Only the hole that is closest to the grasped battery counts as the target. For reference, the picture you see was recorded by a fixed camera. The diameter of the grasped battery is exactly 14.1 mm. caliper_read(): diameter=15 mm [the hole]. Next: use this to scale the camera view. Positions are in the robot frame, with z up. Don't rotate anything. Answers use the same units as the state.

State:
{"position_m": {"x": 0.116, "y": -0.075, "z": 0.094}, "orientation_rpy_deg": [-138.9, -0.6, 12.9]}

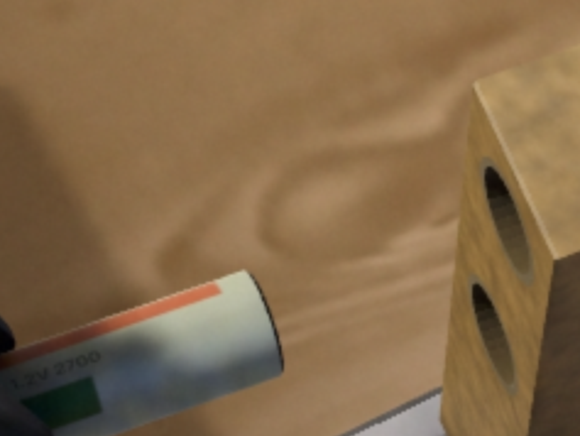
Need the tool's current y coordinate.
-0.075 m
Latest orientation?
[-138.9, -0.6, 12.9]
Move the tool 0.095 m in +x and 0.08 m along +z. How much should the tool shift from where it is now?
{"x": 0.095, "y": 0.000, "z": 0.080}
